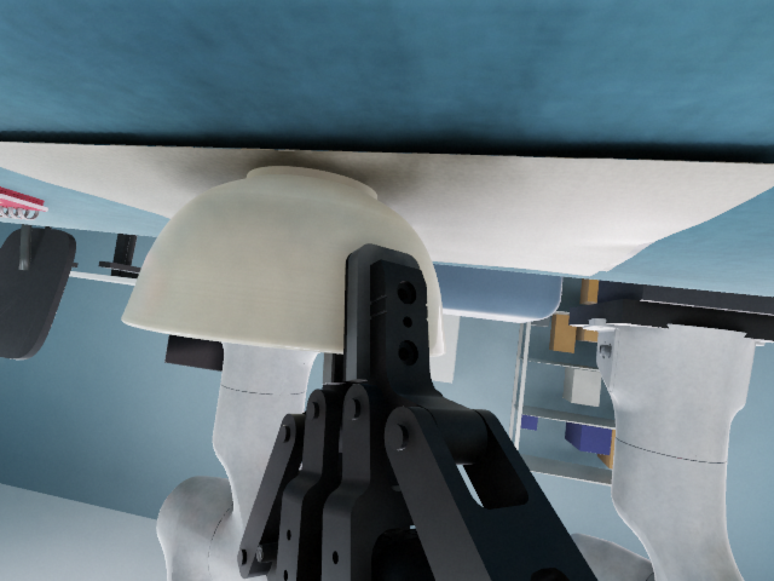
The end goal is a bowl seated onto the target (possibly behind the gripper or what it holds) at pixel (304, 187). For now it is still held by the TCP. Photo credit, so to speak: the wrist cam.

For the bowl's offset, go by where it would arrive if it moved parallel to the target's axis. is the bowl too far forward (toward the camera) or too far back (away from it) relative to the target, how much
too far forward, 4.8 mm
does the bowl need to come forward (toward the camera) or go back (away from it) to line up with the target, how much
back, 4.8 mm
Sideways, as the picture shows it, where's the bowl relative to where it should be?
Too far right
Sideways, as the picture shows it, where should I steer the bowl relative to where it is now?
Further left
